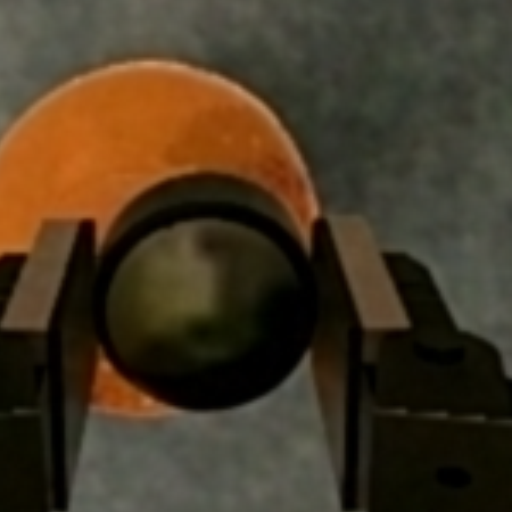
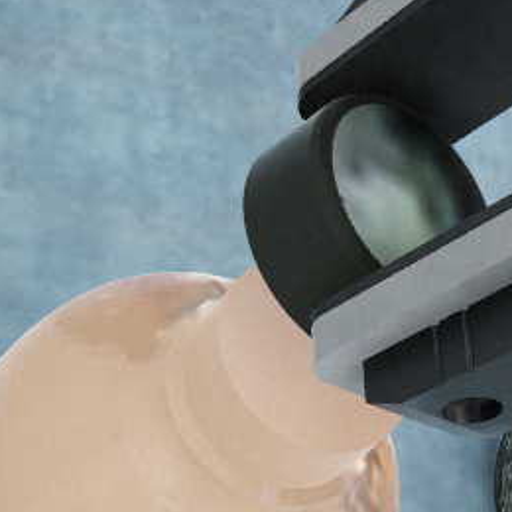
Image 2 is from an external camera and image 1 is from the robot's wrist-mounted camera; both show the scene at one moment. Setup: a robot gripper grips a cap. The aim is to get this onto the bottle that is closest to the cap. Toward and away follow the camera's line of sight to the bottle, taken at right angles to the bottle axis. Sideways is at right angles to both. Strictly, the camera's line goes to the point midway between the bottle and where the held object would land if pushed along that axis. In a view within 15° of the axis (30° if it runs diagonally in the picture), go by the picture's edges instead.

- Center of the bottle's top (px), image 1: (126, 264)
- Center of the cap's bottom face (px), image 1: (204, 270)
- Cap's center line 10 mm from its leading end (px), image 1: (203, 298)
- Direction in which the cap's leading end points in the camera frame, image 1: [0.03, -0.24, 0.97]
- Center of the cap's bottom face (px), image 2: (332, 252)
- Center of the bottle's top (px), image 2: (318, 350)
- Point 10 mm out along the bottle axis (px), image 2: (355, 313)
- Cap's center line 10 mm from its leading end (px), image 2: (388, 218)
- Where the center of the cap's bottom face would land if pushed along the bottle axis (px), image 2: (316, 270)
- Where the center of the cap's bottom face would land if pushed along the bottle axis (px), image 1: (204, 266)
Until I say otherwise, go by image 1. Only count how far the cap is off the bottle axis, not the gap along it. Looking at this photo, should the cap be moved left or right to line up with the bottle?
It should be moved left.
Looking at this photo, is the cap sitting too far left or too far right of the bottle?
It's sitting too far right.
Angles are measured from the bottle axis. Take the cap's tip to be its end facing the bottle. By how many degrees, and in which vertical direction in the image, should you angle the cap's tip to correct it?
16° down
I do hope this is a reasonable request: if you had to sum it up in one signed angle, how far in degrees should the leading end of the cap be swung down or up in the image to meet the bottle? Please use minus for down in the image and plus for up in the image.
-16°
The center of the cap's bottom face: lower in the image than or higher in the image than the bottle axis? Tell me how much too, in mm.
0 mm
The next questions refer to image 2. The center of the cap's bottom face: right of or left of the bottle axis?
Left
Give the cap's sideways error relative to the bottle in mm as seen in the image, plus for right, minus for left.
-7 mm
